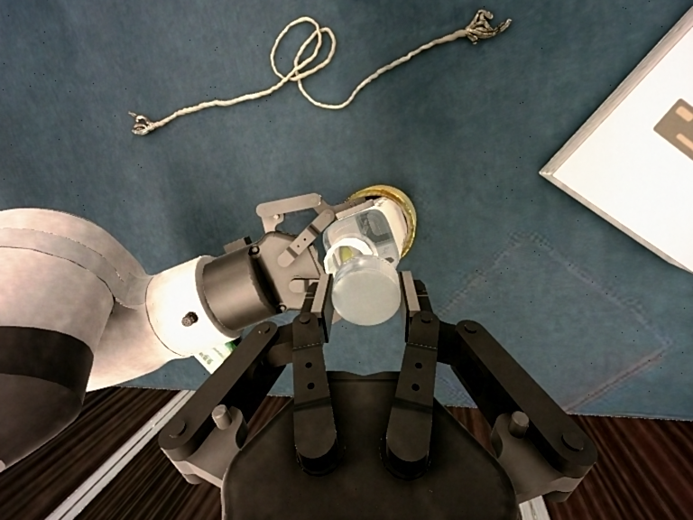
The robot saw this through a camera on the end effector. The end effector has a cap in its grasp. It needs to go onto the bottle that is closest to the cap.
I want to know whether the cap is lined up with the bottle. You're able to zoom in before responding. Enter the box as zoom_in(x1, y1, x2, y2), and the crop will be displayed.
zoom_in(300, 210, 480, 390)
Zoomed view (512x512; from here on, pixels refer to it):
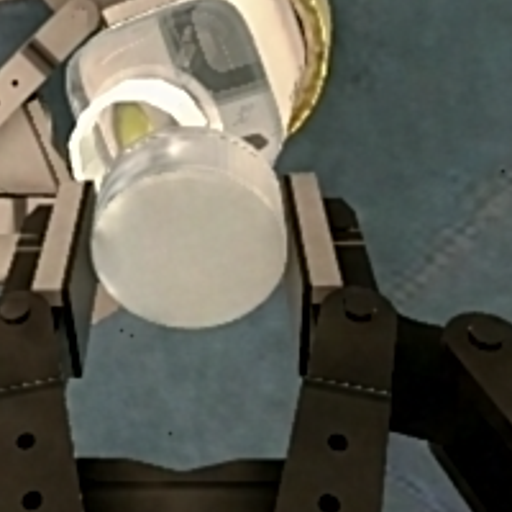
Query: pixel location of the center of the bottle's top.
(134, 158)
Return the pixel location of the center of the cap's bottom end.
(189, 206)
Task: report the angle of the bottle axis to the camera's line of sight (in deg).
25°
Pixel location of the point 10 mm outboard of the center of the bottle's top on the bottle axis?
(123, 171)
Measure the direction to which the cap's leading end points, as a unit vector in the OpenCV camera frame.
[0.08, -0.47, 0.88]
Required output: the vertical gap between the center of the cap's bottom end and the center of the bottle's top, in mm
26.2 mm
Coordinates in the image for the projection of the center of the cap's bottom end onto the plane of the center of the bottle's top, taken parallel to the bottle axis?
(209, 166)
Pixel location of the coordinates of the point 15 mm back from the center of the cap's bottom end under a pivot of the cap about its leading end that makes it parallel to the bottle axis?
(174, 234)
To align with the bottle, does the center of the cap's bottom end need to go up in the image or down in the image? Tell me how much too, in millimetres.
up, 0.3 mm
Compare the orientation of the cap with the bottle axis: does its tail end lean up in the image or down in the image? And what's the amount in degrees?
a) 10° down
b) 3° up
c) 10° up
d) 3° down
a
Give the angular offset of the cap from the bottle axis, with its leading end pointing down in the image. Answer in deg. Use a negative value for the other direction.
-10
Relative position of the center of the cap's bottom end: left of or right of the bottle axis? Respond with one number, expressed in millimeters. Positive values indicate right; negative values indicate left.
19.5
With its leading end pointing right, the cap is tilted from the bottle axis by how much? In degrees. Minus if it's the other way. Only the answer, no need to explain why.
-10
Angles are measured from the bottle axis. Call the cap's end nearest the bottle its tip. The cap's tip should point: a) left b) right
b
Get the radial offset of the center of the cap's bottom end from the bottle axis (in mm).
19.5 mm
